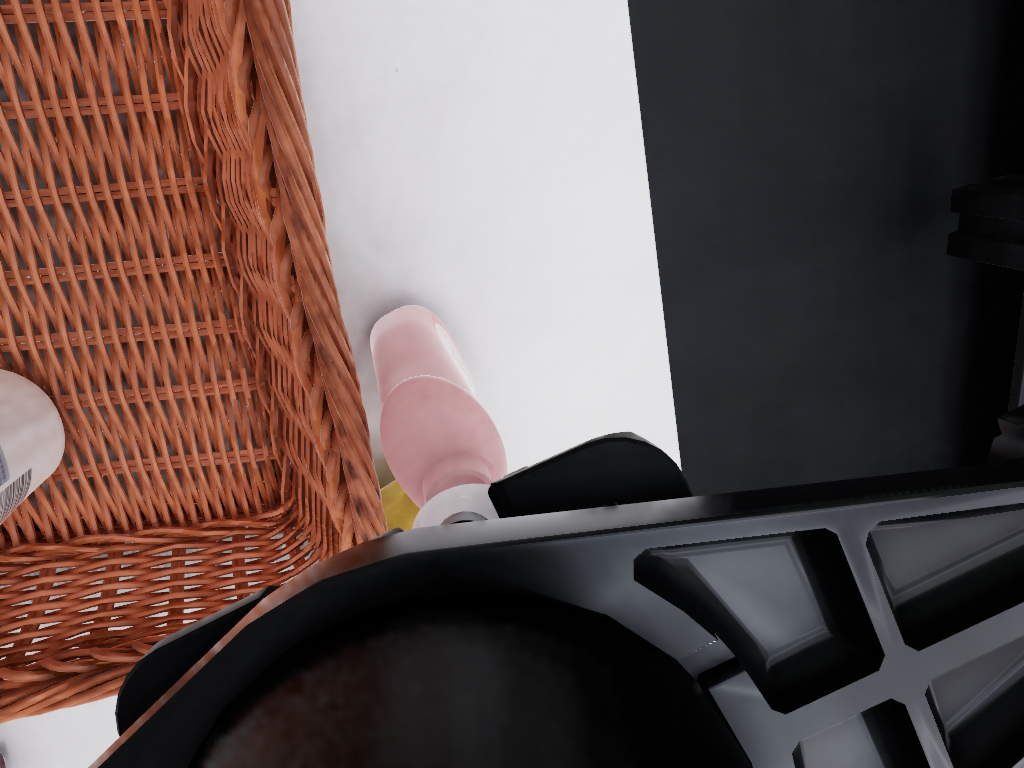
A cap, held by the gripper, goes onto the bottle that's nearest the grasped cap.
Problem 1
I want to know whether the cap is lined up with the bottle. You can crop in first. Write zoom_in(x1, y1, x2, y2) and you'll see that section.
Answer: zoom_in(370, 400, 550, 580)
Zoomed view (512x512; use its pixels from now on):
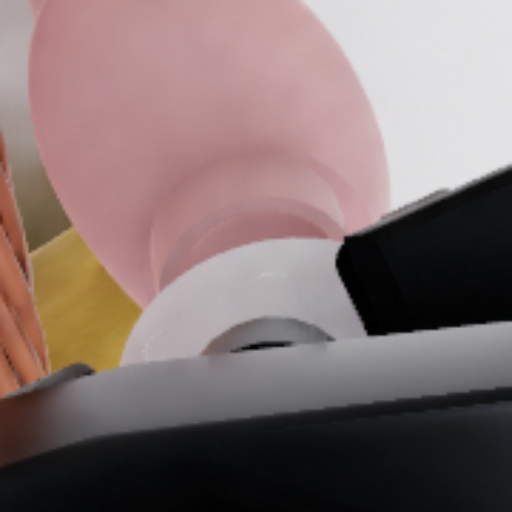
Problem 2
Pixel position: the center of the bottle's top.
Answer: (260, 286)
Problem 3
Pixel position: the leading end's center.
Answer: (284, 369)
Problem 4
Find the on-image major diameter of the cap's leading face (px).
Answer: 331 px
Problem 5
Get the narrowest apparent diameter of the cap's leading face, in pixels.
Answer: 259 px
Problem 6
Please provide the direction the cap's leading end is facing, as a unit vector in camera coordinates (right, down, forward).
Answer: [-0.17, -0.43, 0.88]
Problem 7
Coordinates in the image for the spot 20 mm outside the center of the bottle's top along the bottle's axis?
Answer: (295, 412)
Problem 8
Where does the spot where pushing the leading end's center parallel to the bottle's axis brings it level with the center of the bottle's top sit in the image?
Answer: (259, 281)
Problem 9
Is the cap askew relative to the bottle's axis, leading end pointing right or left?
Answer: right
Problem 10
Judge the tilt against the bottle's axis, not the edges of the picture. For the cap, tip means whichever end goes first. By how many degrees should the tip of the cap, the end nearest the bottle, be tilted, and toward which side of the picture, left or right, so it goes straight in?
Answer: 4° to the left
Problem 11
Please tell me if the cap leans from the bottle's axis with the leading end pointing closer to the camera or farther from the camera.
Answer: closer
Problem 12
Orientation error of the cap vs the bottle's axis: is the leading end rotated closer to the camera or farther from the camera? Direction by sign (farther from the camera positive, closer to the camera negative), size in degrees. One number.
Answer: -4
